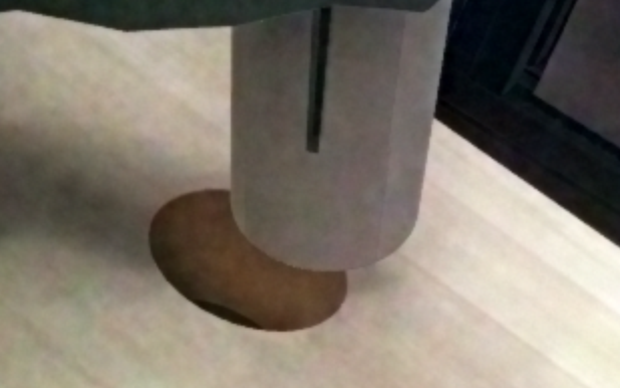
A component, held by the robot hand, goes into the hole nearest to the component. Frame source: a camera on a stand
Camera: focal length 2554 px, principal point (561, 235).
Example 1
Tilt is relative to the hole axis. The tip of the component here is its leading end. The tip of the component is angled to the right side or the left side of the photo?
It is angled to the right side.

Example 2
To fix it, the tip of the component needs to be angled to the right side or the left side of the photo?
It needs to be angled to the left side.

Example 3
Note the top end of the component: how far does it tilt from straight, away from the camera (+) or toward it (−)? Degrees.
-10°

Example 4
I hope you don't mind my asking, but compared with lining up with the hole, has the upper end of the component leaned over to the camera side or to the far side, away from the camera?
Camera side

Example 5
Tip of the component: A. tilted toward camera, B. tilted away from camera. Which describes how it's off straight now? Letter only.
B

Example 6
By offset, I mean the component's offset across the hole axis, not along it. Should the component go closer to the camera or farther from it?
Closer

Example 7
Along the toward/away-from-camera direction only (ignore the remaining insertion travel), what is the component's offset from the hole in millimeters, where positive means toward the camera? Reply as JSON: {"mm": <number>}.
{"mm": -1.2}

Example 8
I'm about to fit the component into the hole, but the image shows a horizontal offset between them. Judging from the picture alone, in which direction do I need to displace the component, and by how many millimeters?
Left, 3.7 mm.

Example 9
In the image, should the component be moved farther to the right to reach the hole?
No

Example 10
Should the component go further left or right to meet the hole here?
left
